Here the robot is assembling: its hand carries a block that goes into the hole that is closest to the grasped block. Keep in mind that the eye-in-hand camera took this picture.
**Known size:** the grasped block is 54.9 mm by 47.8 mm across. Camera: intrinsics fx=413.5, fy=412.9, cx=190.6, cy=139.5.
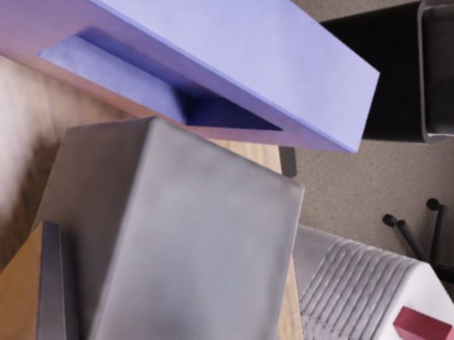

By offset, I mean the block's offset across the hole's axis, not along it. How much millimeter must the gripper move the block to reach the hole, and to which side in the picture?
13.9 mm to the left
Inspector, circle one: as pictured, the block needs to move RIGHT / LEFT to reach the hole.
Left
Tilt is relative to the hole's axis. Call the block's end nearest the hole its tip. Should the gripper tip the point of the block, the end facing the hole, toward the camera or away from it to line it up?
Toward the camera
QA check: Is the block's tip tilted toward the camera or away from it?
The tip is tilted 5° away from the camera.
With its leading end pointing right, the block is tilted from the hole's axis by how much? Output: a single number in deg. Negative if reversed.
-4
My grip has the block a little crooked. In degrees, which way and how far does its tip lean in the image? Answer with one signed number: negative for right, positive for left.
4°
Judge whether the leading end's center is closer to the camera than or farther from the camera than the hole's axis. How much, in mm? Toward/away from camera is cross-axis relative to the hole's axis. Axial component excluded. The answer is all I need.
farther, 9.1 mm
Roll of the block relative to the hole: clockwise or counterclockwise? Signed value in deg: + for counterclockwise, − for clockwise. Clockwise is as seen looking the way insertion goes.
-4
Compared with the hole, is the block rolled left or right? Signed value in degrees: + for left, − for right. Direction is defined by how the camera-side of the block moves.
-4
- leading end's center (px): [183, 154]
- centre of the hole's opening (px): [153, 90]
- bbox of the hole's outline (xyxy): [34, 24, 286, 131]
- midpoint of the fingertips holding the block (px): [138, 274]
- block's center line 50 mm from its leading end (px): [136, 334]
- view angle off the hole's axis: 77°
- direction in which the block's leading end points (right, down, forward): [0.25, -0.94, 0.23]
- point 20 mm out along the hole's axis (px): [128, 160]
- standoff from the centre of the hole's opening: 12.7 mm
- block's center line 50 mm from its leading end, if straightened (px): [124, 325]
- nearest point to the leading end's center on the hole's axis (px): [137, 134]
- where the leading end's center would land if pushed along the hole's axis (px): [197, 114]
